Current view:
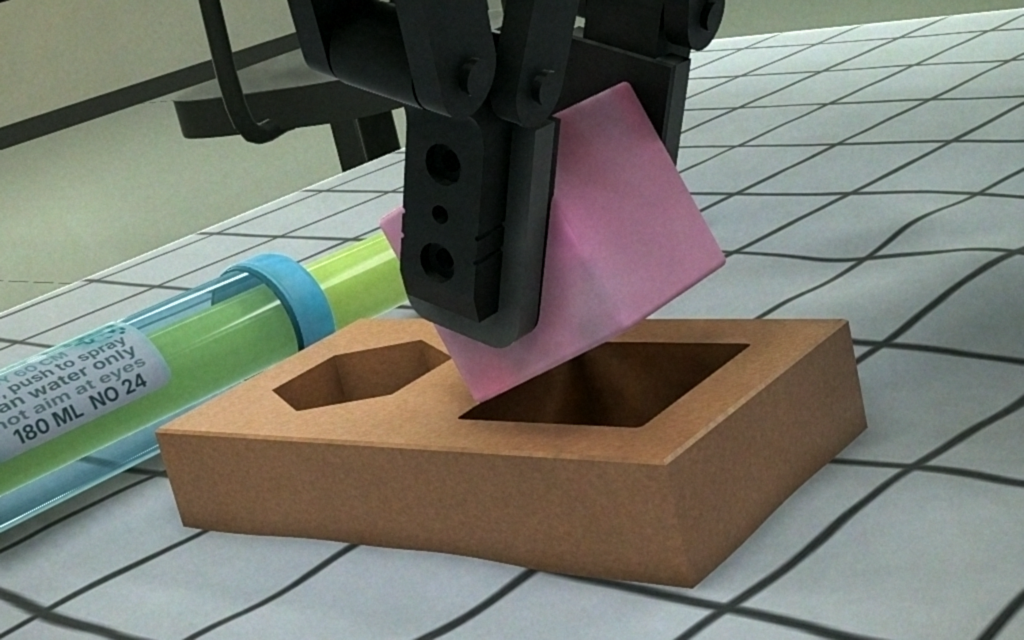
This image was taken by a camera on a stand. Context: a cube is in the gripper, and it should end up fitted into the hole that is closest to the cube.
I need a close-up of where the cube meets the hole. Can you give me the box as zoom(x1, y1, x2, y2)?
zoom(340, 120, 840, 620)
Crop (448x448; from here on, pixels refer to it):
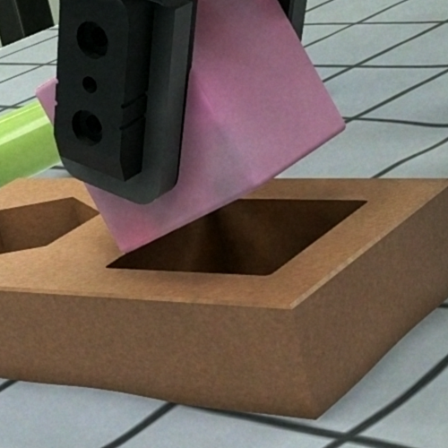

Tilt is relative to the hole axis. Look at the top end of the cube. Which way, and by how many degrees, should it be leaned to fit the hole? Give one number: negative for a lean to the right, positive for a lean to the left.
-16.7°

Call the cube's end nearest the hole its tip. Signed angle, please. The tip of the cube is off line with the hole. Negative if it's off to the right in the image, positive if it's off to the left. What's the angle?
-16.7°

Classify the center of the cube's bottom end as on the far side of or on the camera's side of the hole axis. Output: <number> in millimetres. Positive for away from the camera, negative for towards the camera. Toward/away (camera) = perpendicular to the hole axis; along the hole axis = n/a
-1.0

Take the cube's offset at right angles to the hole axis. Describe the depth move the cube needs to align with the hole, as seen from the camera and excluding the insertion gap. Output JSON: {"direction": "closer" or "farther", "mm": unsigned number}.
{"direction": "farther", "mm": 1.0}

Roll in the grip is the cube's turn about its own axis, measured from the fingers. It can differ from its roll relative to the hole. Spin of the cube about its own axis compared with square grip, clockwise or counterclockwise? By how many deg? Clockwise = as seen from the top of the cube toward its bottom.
counterclockwise, 0.3°

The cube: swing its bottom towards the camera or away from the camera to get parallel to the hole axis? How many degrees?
away, 13.4°

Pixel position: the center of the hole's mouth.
(237, 233)

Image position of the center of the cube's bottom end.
(236, 191)

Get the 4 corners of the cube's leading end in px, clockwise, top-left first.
(120, 256), (218, 193), (351, 126), (257, 189)

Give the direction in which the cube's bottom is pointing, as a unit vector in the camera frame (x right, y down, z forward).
[0.49, 0.87, 0.03]

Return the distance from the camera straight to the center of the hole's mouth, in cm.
28.8 cm

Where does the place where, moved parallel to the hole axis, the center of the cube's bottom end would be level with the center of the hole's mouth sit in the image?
(245, 233)
